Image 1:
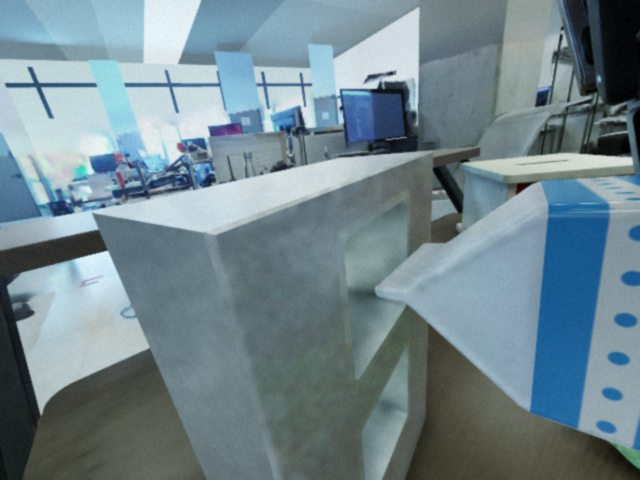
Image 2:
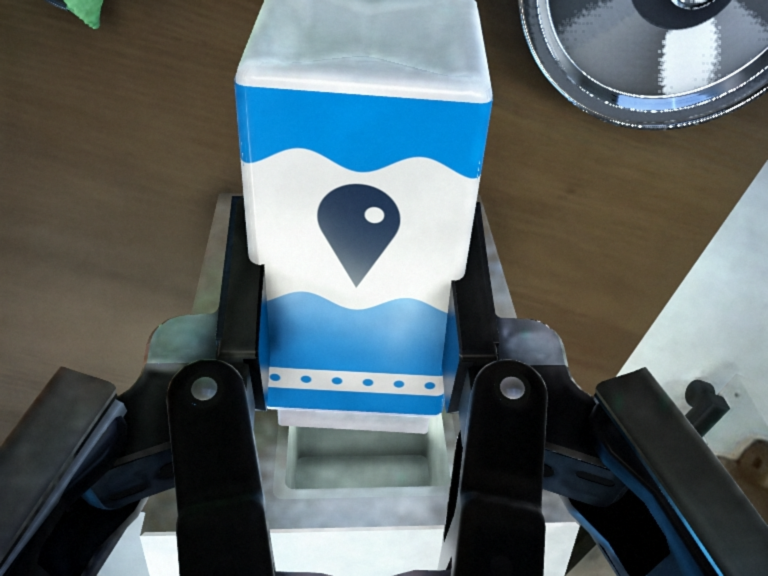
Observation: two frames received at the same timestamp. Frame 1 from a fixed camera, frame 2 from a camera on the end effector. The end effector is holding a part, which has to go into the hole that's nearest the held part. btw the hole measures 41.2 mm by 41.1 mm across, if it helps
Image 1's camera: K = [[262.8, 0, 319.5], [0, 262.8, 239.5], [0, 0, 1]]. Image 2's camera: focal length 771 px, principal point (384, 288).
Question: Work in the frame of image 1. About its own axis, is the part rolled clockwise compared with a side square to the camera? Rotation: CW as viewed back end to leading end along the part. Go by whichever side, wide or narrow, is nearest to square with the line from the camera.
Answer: no
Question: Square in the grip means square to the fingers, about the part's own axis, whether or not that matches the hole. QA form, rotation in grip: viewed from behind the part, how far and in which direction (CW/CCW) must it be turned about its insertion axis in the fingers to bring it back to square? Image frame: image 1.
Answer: 4.5° CCW
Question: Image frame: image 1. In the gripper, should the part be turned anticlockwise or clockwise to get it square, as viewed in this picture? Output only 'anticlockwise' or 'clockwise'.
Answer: anticlockwise
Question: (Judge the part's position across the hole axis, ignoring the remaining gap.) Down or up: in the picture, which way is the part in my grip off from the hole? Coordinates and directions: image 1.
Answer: up
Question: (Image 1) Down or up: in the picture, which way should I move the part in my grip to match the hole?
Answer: down
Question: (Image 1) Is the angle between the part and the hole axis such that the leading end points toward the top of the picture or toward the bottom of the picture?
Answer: down
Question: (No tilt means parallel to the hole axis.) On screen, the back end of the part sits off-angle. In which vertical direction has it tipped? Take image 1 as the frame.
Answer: Up
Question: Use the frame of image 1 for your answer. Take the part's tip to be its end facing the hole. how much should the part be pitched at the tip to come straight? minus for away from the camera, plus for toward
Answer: +2.6°
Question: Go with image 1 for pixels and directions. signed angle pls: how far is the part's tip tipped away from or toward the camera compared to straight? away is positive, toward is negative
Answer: +2.6°
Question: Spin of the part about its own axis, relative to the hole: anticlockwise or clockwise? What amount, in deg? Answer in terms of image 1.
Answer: clockwise, 4.8°
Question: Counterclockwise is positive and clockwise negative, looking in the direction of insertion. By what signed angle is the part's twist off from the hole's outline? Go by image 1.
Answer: -4.8°
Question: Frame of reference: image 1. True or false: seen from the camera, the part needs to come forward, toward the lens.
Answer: True
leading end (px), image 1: (402, 264)
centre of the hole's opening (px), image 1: (384, 281)
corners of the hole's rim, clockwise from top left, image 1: (342, 241), (407, 197), (407, 303), (356, 383)
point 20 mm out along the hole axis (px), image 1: (458, 297)
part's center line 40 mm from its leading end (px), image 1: (599, 286)
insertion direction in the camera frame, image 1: [-0.81, -0.11, 0.58]
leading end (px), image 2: (353, 427)
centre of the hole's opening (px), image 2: (366, 425)
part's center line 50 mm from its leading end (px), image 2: (358, 279)
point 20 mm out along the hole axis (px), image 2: (368, 370)
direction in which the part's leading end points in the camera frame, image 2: [-0.05, 0.75, 0.66]
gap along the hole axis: 4.3 mm
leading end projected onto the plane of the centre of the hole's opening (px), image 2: (352, 438)
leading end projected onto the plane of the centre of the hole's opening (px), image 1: (388, 262)
